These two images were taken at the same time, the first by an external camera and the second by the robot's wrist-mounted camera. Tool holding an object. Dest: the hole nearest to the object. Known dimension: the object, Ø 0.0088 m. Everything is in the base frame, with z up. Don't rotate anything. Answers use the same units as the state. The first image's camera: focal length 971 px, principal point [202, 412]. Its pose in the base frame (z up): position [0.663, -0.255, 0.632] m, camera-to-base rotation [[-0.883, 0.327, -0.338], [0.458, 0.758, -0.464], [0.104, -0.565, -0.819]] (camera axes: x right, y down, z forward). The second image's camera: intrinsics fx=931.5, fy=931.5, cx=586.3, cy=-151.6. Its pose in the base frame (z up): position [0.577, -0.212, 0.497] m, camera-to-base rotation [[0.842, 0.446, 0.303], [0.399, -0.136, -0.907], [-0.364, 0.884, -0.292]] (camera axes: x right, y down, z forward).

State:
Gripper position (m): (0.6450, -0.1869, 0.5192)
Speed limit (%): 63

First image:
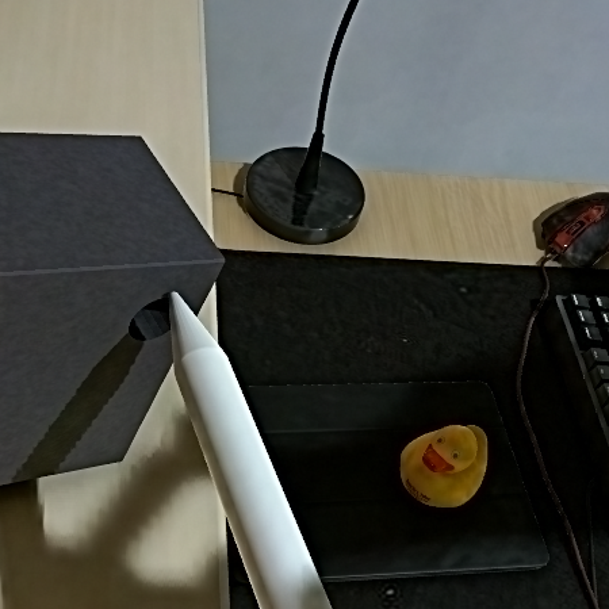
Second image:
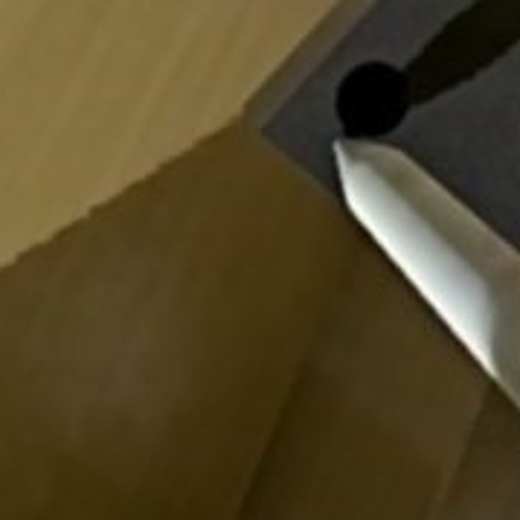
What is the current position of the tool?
(0.6450, -0.1869, 0.5192)
